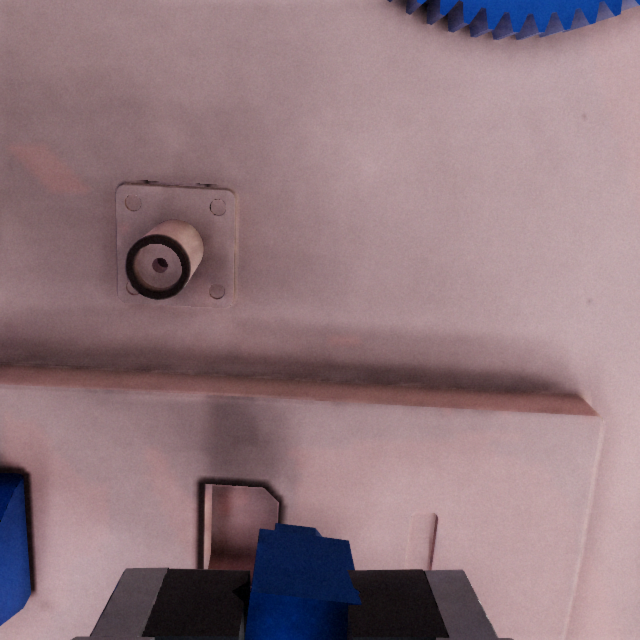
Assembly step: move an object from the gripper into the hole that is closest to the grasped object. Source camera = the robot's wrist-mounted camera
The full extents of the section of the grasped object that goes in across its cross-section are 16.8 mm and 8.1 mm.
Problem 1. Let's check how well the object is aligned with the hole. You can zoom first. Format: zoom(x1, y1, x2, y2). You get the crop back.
zoom(150, 330, 460, 640)
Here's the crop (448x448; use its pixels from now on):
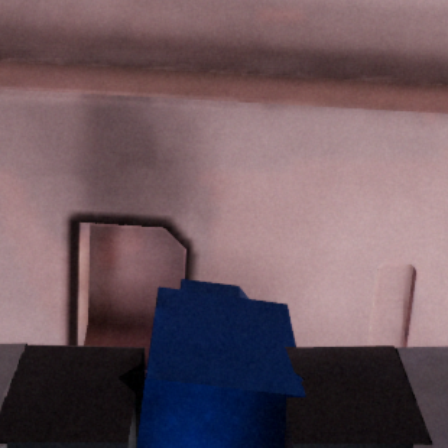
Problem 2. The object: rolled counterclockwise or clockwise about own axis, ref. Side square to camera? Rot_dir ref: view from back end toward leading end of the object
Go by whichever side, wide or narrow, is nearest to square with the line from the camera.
Clockwise
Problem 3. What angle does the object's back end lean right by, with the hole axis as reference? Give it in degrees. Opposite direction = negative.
-0.7
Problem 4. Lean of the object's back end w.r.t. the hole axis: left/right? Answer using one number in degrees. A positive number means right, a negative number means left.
-0.7
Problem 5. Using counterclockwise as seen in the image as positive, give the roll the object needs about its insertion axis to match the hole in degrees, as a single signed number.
4.3
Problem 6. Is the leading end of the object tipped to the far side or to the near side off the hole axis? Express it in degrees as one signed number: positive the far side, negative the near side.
+10.2
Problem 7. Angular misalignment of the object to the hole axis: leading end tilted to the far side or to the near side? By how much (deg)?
Far side, 10.2°
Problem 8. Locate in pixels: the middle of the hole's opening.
(130, 309)
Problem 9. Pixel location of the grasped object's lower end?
(209, 363)
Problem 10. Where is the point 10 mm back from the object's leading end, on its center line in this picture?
(208, 415)
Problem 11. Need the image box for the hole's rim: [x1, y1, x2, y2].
[76, 224, 185, 388]
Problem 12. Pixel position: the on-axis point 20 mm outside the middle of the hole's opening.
(111, 438)
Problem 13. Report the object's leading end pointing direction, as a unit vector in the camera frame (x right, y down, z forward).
[-0.03, -0.10, 0.99]
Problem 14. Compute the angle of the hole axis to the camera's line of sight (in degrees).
33.7°
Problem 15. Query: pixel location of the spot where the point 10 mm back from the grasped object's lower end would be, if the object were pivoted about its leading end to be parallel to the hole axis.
(208, 433)
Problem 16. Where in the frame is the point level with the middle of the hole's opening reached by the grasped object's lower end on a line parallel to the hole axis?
(210, 309)
